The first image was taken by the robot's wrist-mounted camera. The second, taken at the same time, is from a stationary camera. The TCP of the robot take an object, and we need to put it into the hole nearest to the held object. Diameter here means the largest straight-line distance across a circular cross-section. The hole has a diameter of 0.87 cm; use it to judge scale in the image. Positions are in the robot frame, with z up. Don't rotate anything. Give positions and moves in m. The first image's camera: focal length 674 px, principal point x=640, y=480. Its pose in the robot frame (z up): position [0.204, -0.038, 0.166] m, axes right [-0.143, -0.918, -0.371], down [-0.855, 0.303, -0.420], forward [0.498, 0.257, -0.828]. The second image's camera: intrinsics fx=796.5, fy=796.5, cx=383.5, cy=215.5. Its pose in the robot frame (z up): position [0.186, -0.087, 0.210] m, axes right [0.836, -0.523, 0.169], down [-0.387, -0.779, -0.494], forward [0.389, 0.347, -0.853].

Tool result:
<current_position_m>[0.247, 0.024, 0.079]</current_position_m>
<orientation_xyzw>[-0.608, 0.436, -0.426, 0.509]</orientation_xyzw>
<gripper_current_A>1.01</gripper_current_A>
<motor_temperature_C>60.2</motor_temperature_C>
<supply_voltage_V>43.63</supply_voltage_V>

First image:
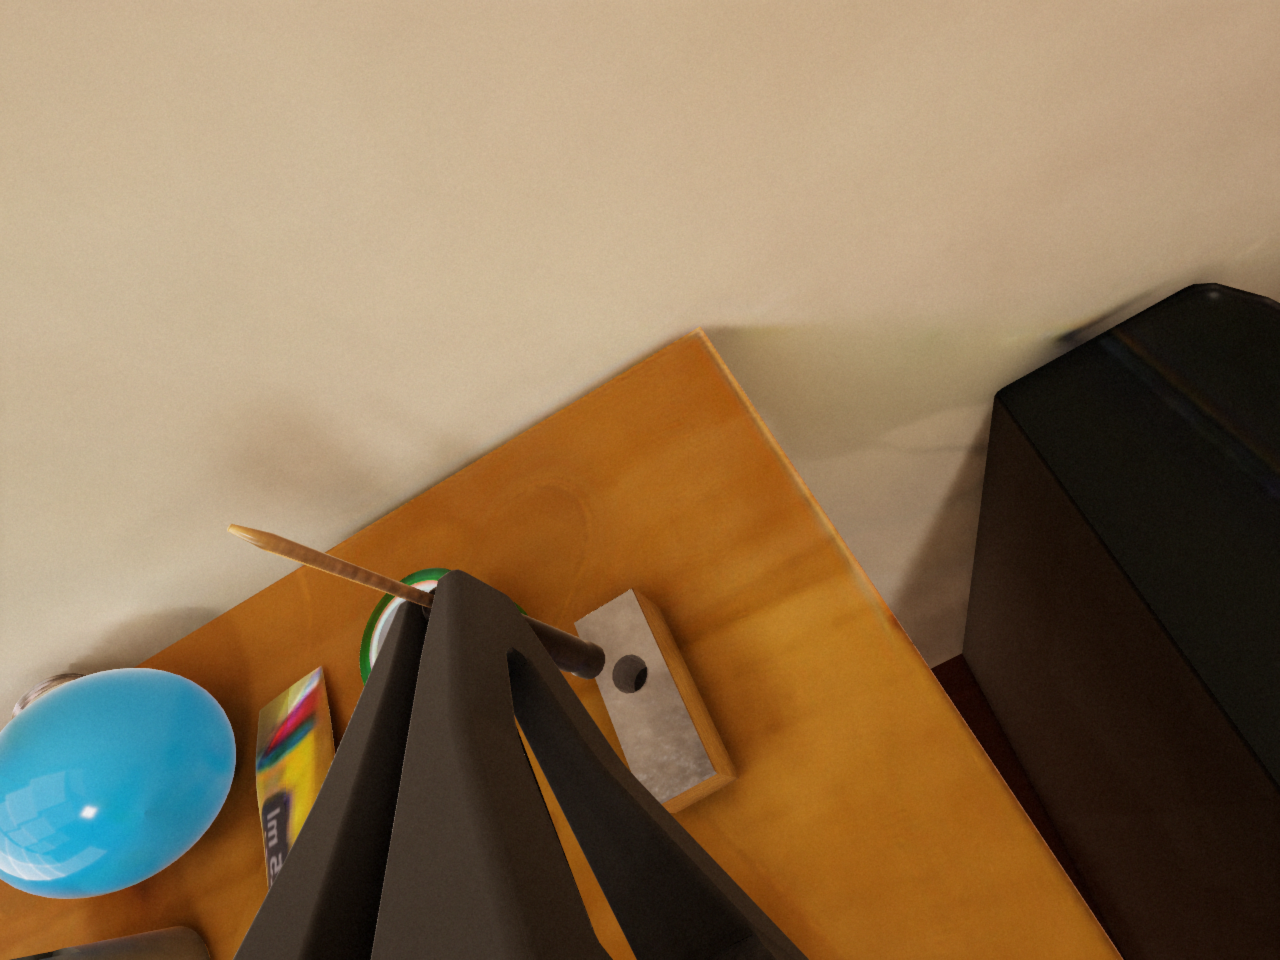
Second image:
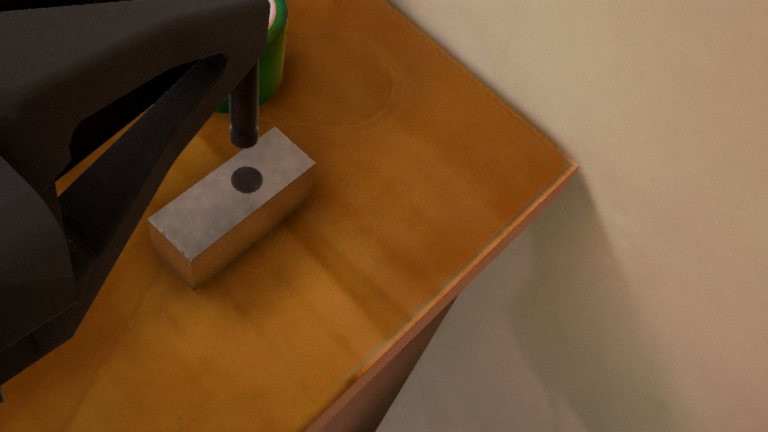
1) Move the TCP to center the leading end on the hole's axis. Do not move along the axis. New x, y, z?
[0.248, 0.023, 0.079]

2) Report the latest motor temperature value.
60.2 C
